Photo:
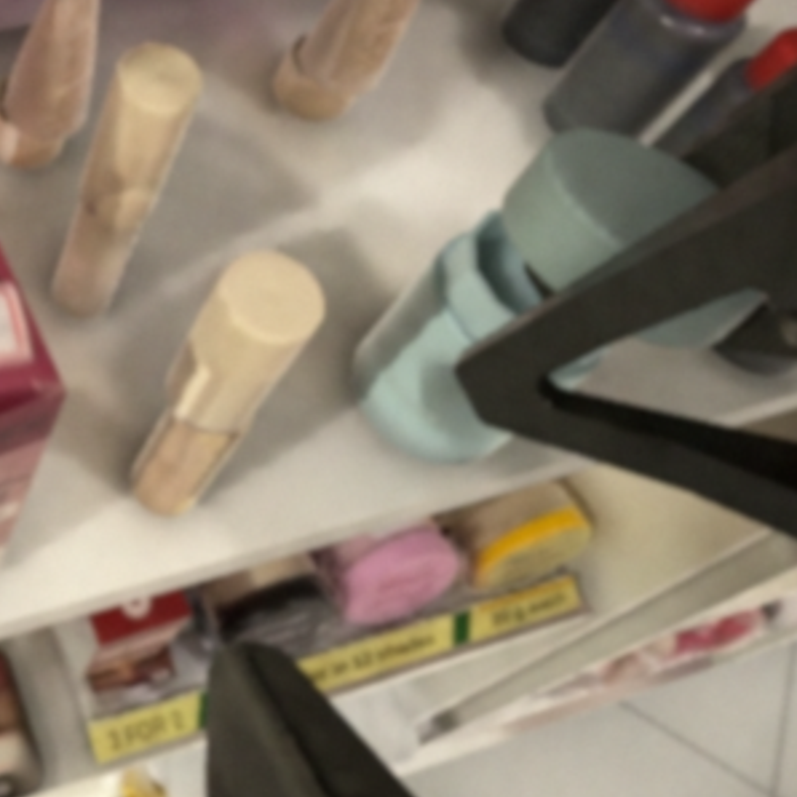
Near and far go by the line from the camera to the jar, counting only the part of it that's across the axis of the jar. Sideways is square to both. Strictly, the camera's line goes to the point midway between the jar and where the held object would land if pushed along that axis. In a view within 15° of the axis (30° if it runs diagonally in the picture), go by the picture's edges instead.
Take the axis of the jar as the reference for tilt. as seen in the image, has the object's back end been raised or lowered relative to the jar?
it's been raised.
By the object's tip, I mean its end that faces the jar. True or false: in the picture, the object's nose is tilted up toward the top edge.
False
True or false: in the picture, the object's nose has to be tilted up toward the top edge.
True
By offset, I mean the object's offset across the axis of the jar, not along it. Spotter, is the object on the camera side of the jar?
Yes
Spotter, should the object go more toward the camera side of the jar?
No
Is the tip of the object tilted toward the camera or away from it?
toward
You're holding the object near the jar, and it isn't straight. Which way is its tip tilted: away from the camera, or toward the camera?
toward
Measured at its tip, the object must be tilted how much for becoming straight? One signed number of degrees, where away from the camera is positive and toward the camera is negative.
+16°
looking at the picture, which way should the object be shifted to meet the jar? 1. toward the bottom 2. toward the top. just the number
2
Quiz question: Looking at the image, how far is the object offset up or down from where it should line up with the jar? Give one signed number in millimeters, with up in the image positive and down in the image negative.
-5.6 mm
